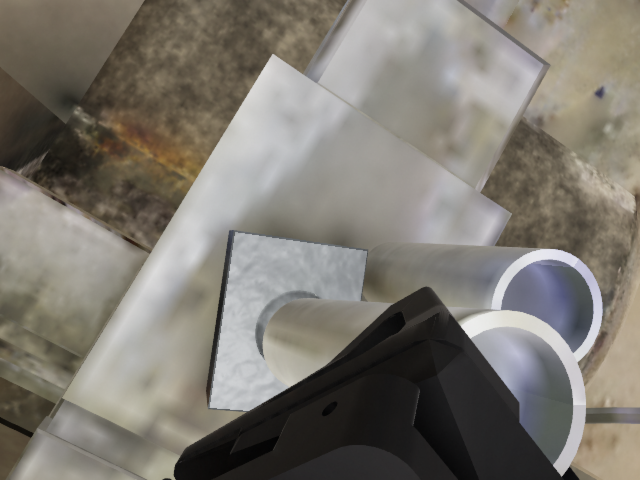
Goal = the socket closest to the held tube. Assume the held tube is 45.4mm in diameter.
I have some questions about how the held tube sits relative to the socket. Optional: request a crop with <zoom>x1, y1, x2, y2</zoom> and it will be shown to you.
<zoom>210, 280, 360, 430</zoom>
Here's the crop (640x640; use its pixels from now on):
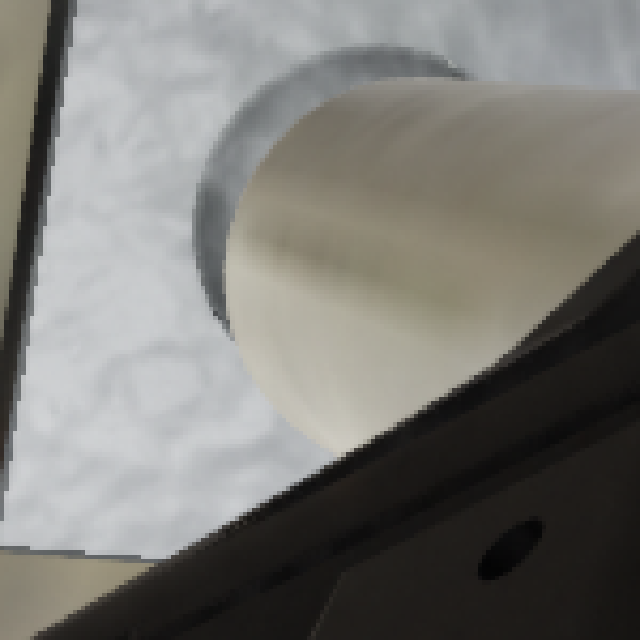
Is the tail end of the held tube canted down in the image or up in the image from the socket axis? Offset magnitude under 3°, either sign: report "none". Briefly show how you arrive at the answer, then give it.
Leading end at x=413, y=270
30 mm back along its center line: x=492, y=295
If it were straight, that would be at x=467, y=322
The difference has a component of 25.0 px up in the image
At about 9.34 px/mm, that's 25.0 / 9.34 = 2.7 mm
Its tail end leans asin(2.7 / 30) = 5° that way, so its leading end points down in the image
So: Up
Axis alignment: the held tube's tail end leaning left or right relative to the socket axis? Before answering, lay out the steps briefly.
Leading end at x=413, y=270
30 mm back along its center line: x=492, y=295
If it were straight, that would be at x=467, y=322
The difference has a component of 25.4 px right
At about 9.14 px/mm, that's 25.4 / 9.14 = 2.8 mm
Its tail end leans asin(2.8 / 30) = 5° that way, so its leading end points left
So: Right
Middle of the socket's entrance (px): x=371, y=222
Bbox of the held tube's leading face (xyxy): [224, 76, 593, 465]
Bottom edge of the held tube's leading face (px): x=418, y=465
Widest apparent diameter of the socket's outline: 362 px
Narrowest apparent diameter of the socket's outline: 345 px
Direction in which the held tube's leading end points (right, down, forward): [-0.31, 0.08, 0.95]
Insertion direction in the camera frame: [-0.22, -0.01, 0.98]
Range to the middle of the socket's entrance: 32.8 cm
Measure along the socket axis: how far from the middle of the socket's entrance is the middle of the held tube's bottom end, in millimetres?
Can't tell exactly when looking along the axis: roughly 17 to 51 mm. A side view would settle it.
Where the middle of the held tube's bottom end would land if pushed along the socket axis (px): x=369, y=228
